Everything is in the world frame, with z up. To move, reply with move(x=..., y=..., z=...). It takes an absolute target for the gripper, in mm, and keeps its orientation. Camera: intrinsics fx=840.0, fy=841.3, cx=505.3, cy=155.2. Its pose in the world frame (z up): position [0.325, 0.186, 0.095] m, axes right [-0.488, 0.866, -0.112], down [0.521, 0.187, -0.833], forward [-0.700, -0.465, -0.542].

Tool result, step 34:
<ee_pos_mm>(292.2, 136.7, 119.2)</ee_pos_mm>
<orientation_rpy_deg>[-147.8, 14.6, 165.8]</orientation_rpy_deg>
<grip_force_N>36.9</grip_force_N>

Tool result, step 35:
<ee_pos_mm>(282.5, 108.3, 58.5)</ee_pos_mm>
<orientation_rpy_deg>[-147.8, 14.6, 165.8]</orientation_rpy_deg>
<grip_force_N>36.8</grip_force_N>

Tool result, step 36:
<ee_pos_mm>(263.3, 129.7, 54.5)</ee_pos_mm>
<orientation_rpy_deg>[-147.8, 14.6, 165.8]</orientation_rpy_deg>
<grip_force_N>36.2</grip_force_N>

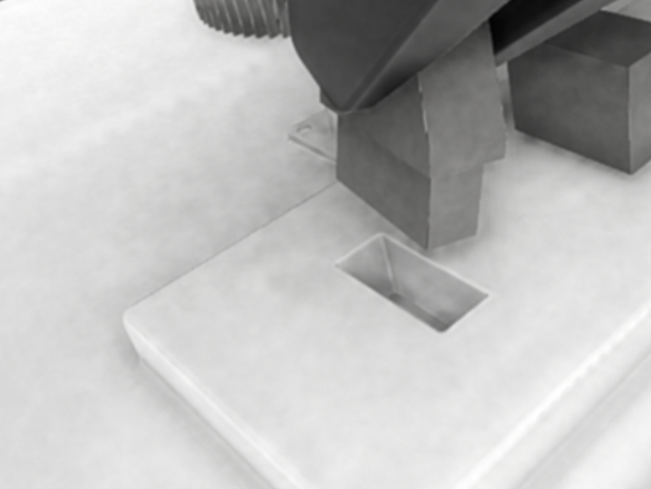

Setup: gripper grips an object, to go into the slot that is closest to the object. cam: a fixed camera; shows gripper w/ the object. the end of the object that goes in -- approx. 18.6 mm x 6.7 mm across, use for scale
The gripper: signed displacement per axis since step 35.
(-19.2, 21.4, -4.0)
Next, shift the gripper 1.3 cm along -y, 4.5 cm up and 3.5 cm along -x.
move(x=228.3, y=116.7, z=99.5)
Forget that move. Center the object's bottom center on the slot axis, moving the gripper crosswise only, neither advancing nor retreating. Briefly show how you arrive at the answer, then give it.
Now at (263.3, 129.7, 54.5)
Move by (1.6, -0.2, 0.0)
x: 263.3 + 1.6 = 264.9
y: 129.7 - 0.2 = 129.5
z: 54.5 + 0.0 = 54.5
Answer: move(x=264.9, y=129.5, z=54.5)
